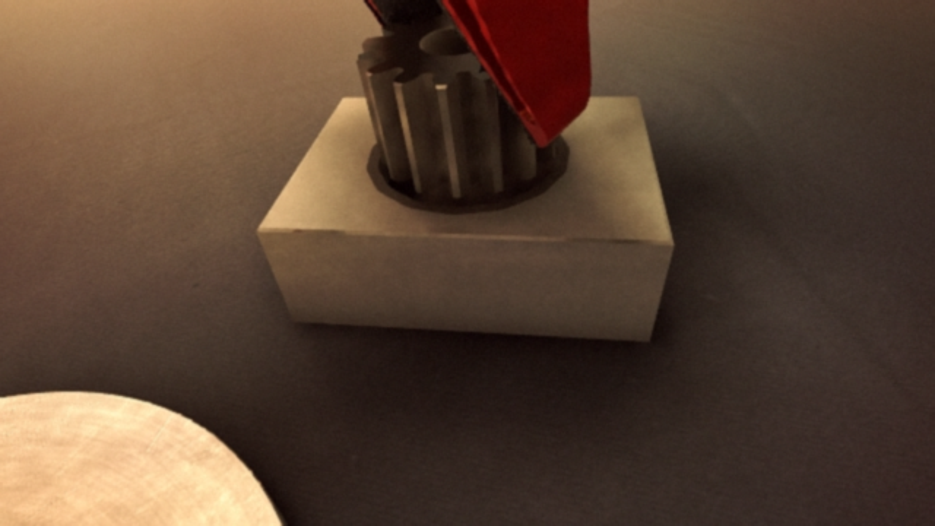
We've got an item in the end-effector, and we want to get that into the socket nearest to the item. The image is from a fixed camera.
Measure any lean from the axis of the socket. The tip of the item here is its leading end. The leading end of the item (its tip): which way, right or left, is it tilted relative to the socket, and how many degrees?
Right, 2.6°
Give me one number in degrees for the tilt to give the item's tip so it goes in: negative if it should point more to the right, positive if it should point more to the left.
+2.6°
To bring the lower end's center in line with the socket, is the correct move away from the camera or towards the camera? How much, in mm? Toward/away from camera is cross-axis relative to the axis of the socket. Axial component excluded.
away, 2.0 mm
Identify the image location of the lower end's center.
[469, 145]
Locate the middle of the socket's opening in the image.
[467, 153]
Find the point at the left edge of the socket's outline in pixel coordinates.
[378, 159]
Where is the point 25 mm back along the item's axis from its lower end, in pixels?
[457, 40]
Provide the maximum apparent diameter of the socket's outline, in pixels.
178 px
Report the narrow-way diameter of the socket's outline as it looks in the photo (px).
93 px
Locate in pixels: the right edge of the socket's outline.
[557, 147]
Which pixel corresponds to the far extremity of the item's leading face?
[466, 103]
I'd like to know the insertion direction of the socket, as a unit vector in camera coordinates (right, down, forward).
[0.06, 0.74, 0.67]
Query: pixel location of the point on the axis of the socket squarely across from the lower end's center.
[466, 141]
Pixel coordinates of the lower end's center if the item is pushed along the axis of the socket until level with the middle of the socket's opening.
[470, 157]
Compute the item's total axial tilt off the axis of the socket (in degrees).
2.9°
